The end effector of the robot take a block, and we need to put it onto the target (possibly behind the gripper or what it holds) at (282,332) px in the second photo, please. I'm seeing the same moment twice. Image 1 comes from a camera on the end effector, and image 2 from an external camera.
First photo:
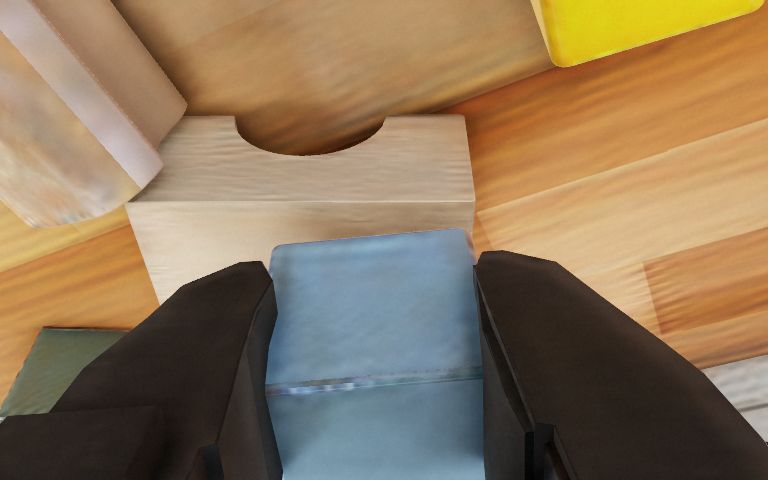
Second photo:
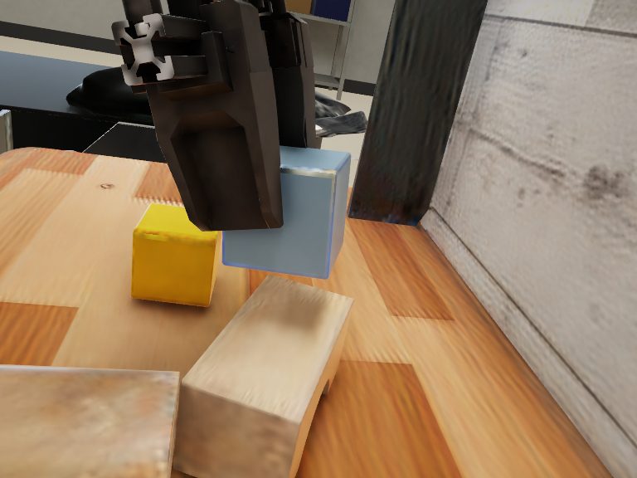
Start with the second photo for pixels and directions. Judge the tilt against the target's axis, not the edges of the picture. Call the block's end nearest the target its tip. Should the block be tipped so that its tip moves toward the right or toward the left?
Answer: Its tip should move toward the left.

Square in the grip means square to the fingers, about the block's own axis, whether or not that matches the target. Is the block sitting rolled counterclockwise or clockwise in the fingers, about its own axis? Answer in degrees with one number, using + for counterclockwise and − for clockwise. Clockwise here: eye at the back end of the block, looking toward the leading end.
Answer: +1

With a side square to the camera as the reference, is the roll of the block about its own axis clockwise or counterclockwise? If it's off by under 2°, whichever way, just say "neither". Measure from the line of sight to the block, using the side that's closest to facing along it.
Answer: clockwise

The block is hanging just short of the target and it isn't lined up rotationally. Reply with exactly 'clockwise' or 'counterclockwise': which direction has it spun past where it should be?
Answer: counterclockwise

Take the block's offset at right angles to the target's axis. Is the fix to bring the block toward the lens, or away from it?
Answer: Toward the lens, 15 mm.
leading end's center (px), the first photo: (379, 308)
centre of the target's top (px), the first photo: (305, 265)
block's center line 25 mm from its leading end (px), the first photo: (384, 434)
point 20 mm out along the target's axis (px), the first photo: (292, 350)
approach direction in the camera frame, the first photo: [0.02, -0.67, 0.74]
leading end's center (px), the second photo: (286, 255)
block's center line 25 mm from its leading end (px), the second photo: (291, 171)
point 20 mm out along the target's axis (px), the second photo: (293, 269)
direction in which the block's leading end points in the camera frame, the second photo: [-0.07, 0.94, 0.34]
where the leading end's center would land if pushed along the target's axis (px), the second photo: (278, 302)
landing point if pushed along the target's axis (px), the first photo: (381, 240)

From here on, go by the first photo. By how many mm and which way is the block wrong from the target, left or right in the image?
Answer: 13 mm right

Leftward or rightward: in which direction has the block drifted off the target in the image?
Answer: Rightward

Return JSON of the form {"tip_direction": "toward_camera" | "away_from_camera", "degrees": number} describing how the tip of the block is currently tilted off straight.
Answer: {"tip_direction": "away_from_camera", "degrees": 7}

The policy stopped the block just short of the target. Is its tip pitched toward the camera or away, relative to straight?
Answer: Its tip is pitched away from the camera.
